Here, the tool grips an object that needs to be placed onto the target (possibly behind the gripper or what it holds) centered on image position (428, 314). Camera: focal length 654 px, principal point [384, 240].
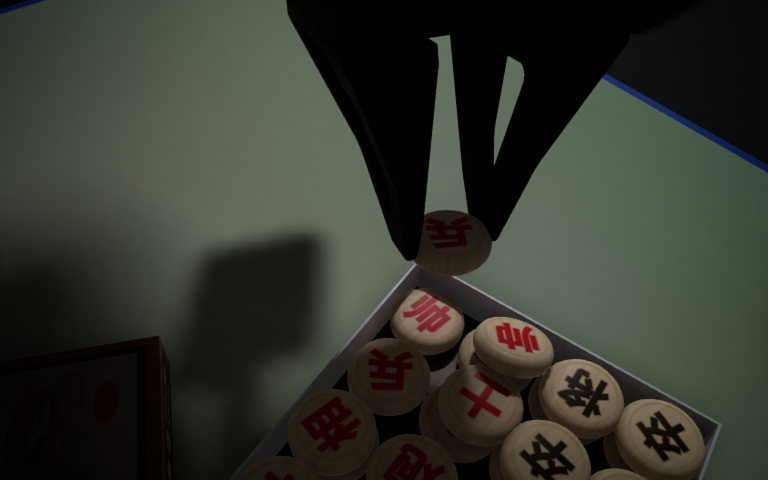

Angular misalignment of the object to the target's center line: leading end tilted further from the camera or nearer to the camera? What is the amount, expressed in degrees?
Nearer, 8°

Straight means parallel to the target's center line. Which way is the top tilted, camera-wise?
Away from the camera.

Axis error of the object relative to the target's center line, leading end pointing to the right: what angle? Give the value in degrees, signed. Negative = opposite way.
5

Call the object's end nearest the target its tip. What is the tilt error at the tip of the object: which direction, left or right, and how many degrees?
Right, 5°

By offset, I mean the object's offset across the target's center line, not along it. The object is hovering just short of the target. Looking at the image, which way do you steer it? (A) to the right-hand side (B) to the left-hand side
B
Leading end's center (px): [447, 251]
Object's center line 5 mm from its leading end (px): [448, 239]
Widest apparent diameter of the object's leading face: 80 px
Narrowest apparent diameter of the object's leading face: 52 px
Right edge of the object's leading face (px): [487, 256]
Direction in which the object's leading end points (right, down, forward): [0.00, 0.76, 0.65]
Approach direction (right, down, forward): [-0.05, 0.65, 0.76]
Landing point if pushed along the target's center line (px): [435, 314]
